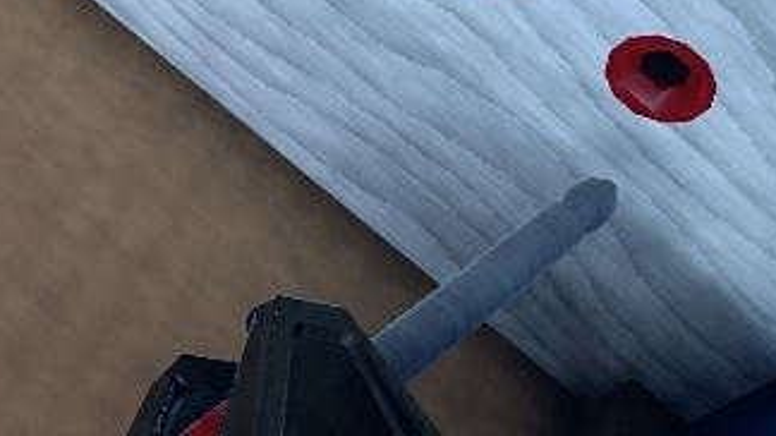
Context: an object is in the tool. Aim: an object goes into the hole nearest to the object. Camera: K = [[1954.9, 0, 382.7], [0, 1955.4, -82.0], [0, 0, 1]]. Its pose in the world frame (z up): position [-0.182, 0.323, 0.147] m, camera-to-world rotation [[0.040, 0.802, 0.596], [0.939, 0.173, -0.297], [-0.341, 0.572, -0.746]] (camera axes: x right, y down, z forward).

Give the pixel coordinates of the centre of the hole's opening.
(660, 80)

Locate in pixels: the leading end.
(610, 187)

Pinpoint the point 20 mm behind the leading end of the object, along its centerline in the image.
(481, 288)

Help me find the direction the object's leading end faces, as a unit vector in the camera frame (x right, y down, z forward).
[0.57, -0.27, 0.77]

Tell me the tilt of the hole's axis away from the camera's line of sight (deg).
42

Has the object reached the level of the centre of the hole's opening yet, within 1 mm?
no

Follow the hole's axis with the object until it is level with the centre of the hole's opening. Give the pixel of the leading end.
(654, 71)

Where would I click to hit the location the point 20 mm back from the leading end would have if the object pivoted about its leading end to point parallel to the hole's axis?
(543, 365)

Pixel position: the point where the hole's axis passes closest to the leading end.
(617, 196)

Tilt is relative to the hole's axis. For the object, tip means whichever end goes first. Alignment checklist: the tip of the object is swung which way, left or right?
right

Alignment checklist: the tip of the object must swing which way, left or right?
left

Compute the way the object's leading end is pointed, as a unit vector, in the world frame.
[0.26, 0.26, -0.93]

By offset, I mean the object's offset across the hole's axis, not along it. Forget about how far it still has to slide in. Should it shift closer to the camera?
No

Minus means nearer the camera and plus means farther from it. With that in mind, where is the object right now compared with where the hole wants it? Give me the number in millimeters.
-0.7 mm

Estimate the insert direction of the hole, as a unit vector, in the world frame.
[0.00, 0.00, -1.00]

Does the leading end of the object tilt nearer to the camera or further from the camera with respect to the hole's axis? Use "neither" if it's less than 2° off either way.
further

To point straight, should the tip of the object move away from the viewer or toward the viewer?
toward

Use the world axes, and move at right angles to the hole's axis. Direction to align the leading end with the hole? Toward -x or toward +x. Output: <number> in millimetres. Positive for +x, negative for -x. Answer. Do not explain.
+0.9

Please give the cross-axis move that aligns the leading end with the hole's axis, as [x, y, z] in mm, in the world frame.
[0.9, 0.6, 0.0]
